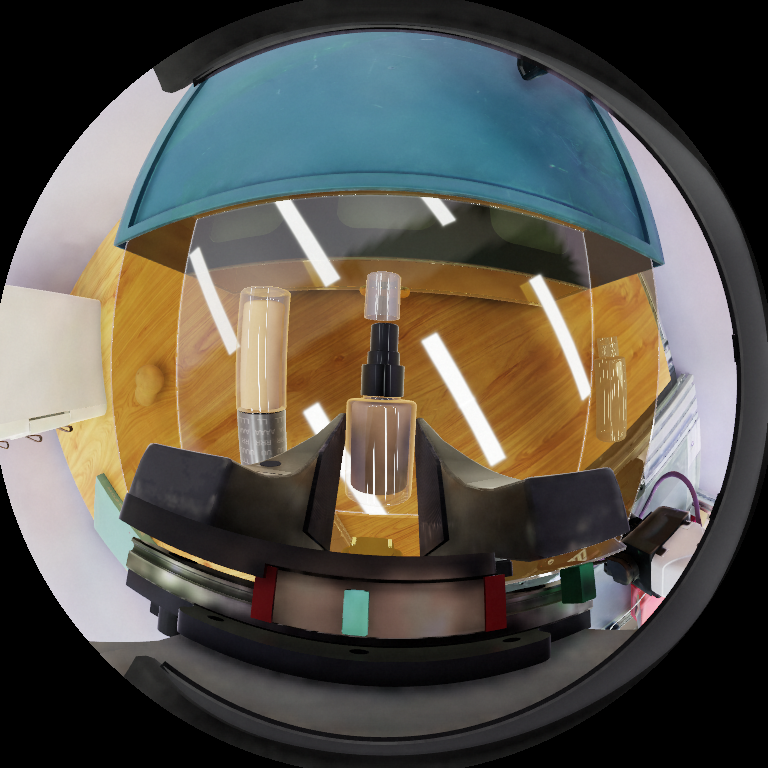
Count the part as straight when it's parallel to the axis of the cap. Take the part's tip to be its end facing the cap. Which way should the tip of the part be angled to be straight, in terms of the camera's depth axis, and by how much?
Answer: Toward the camera, 4°
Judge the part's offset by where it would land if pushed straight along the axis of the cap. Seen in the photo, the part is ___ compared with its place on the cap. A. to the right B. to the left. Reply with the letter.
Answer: A
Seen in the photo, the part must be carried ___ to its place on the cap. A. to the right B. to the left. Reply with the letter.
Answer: B
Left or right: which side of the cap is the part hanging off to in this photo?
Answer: right
